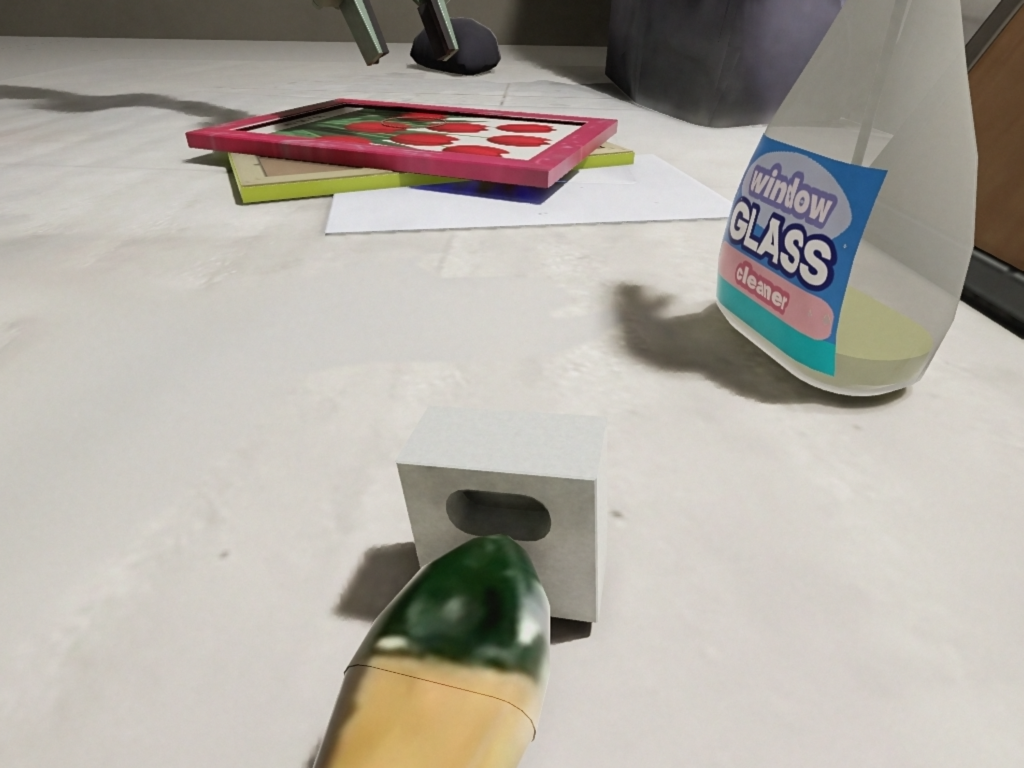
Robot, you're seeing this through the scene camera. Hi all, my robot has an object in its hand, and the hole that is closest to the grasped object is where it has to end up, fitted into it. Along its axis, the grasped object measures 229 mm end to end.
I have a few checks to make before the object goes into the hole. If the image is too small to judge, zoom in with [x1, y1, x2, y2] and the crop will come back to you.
[260, 308, 720, 768]
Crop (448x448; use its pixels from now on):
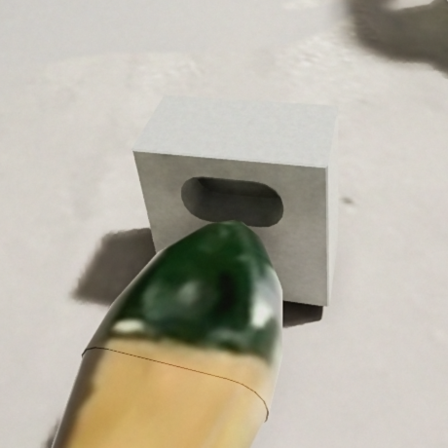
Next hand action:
Tilt the object's back end 4° right, pivoting on its leading end. Move the object 3.3 mm left and 3.5 mm closer to the camera. Then slide it straight in.
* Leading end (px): (237, 226)
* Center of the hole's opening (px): (231, 202)
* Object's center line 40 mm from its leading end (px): (173, 380)
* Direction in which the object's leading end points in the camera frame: [0.29, -0.51, 0.81]
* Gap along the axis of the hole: 3.3 mm
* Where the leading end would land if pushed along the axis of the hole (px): (241, 216)
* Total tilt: 4°
